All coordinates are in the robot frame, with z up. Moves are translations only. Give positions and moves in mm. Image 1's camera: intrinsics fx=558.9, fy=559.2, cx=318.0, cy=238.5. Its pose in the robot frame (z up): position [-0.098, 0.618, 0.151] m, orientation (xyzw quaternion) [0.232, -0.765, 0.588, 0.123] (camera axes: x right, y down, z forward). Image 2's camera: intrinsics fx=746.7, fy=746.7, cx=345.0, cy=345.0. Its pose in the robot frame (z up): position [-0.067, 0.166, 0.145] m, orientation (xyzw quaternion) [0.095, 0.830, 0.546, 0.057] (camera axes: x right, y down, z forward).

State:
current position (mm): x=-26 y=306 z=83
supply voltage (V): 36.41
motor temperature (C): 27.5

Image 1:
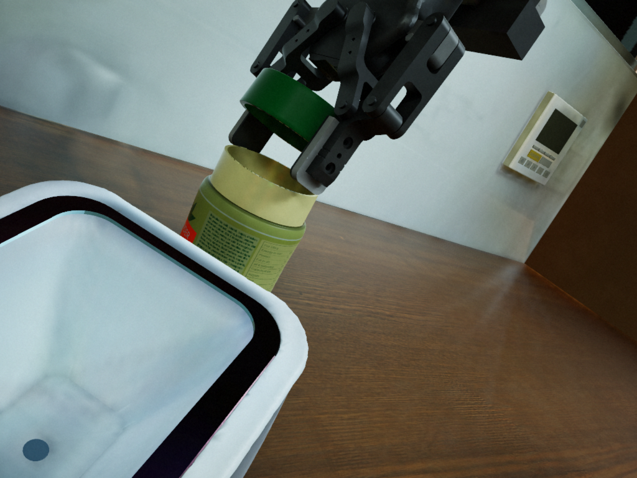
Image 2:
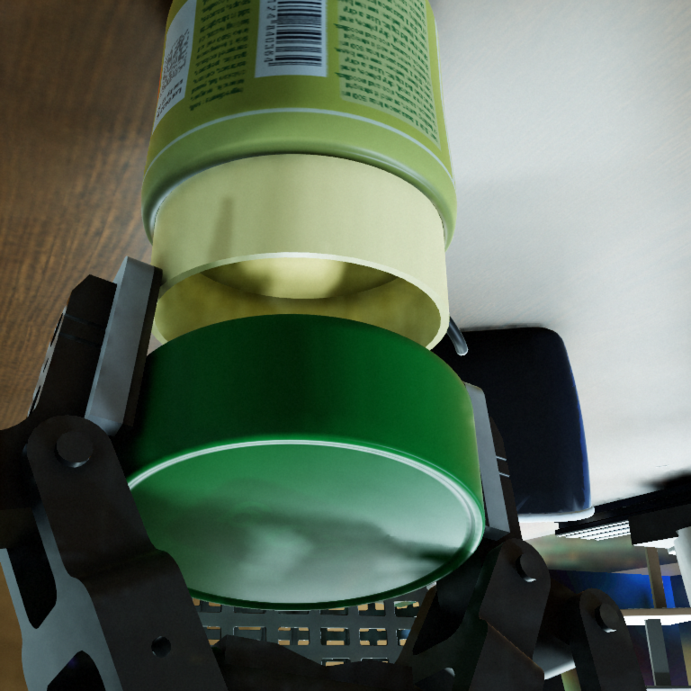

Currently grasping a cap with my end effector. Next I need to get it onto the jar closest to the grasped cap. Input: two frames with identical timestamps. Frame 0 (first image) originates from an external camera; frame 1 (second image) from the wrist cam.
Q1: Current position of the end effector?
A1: x=-26 y=306 z=83
